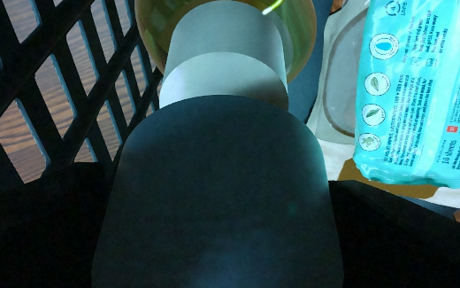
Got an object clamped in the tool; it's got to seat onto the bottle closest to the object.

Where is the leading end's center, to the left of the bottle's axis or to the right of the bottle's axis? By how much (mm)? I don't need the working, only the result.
0 mm

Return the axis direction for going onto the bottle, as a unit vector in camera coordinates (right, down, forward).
[-0.04, -0.64, 0.77]

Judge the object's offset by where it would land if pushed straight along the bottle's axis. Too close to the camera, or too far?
Too close.

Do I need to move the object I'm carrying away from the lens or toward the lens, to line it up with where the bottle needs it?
I need to move it away from the lens.

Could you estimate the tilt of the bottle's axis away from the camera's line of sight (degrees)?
39°

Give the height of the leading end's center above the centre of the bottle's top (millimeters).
20 mm

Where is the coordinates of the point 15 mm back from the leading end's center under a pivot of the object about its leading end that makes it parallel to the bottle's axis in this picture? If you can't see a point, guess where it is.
(221,252)

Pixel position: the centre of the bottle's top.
(224,110)

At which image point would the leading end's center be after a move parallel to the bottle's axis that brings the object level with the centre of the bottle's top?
(226,99)

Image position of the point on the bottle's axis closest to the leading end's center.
(222,184)

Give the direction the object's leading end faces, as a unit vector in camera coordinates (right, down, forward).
[-0.03, -0.64, 0.76]

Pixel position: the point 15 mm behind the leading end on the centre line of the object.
(221,252)

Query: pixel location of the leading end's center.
(224,172)

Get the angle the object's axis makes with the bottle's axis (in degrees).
1°
